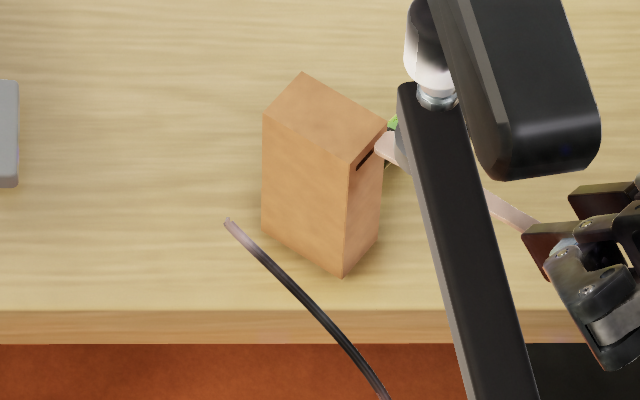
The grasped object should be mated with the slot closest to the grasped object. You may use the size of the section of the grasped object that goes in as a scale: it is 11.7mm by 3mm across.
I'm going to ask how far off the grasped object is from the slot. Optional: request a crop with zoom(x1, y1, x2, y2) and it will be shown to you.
zoom(320, 90, 430, 200)
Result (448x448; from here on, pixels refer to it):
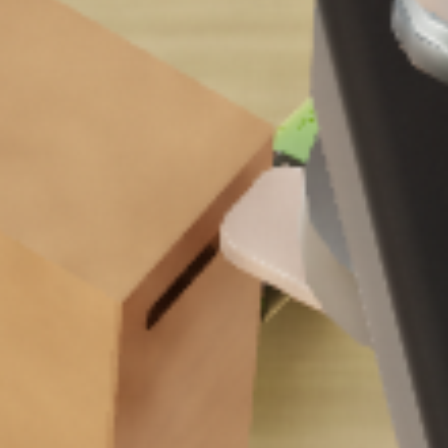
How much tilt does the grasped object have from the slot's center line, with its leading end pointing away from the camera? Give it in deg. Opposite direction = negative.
0
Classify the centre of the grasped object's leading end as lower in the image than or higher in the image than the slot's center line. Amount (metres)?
Higher, 0.009 m
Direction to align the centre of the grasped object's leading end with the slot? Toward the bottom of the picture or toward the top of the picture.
Down
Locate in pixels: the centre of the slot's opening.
(184, 280)
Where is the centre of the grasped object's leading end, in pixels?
(242, 202)
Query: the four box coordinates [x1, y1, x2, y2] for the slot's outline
[145, 231, 222, 329]
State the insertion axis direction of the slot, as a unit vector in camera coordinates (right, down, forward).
[-0.81, -0.49, 0.32]
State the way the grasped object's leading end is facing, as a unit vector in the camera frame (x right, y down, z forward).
[-0.81, -0.49, 0.32]
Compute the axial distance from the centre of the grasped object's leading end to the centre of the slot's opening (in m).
0.001 m
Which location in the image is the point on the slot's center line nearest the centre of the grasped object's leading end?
(193, 285)
